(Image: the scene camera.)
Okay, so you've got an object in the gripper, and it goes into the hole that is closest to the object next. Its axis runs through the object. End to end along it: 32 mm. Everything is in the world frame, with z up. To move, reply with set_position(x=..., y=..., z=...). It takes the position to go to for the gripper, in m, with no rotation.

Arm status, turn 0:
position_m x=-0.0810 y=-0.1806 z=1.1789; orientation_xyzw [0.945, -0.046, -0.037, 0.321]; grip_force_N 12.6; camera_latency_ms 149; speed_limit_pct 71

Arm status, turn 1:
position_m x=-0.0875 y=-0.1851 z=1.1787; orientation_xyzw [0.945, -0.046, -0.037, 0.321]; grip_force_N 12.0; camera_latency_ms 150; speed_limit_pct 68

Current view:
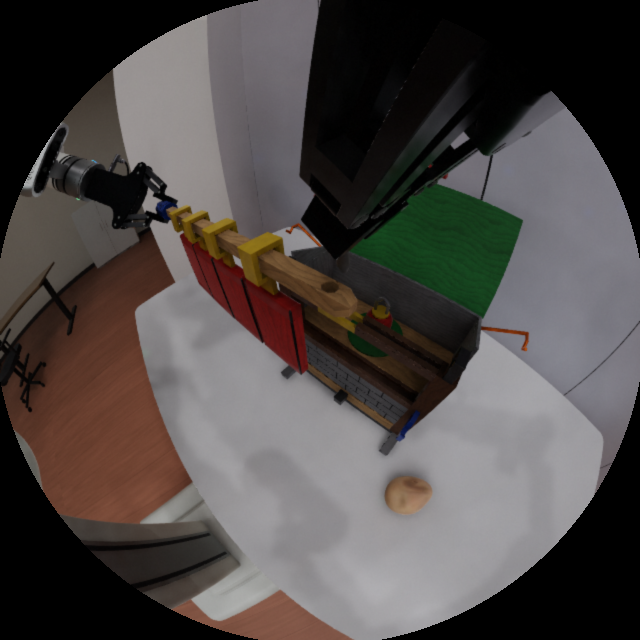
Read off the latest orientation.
[0.945, -0.046, -0.037, 0.321]
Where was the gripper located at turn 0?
x=-0.0810 y=-0.1806 z=1.1789
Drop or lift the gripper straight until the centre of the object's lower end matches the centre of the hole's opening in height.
set_position(x=-0.0875, y=-0.1851, z=1.1774)
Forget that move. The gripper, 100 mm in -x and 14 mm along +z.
set_position(x=-0.1875, y=-0.1851, z=1.1927)
